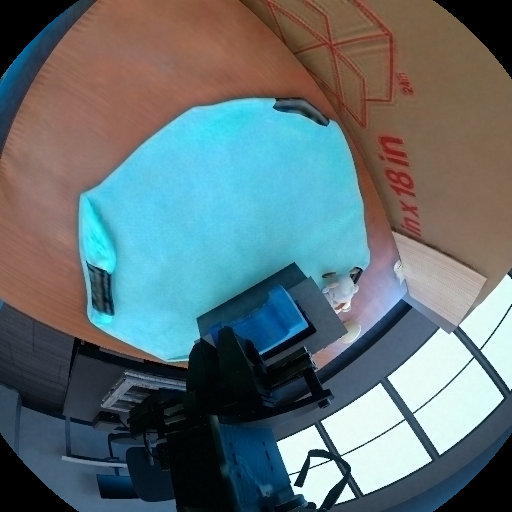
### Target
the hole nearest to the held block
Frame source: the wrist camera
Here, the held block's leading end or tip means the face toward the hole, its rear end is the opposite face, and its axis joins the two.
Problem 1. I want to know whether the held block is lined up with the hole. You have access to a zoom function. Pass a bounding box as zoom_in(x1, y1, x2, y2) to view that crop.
zoom_in(170, 220, 360, 410)
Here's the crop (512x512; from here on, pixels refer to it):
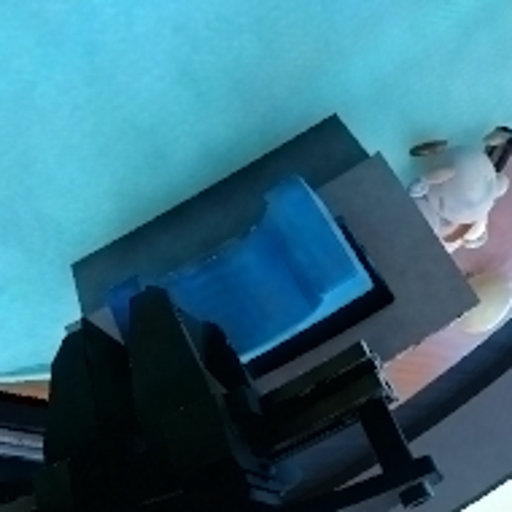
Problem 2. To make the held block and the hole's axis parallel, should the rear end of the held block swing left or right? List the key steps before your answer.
Leading end at (259, 298)
20 mm back along its center line: (234, 289)
If it were straight, that would be at (243, 287)
The difference has a component of 8.3 px left
At about 3.9 px/mm, that's 8.3 / 3.9 = 2.1 mm
Its rear end leans asin(2.1 / 20) = 6° that way, so its leading end points right
Answer: Right
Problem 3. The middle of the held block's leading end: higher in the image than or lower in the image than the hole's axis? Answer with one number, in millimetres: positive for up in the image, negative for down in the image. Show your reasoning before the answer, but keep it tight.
Leading end at (259, 298), hole at (278, 309)
Gap along the axis ≈ 7.8 mm
Pushed straight in, it lands at (264, 301)
Its miss has a component of 8.0 px up in the image
Scale that way ≈ 3.31 px/mm
Offset = 8.0 / 3.31 = 2.4 mm
Answer: +2.4
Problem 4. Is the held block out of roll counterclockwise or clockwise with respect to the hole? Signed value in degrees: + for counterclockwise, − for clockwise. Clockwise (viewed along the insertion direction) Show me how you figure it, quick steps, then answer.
Across its leading end, its midline runs from (174, 346) to (348, 243)
Matched to the hole, that would run from (173, 345) to (348, 243)
So it's rolled about 0°
Answer: 0
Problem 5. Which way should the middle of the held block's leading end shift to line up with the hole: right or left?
Right
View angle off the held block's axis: 19°
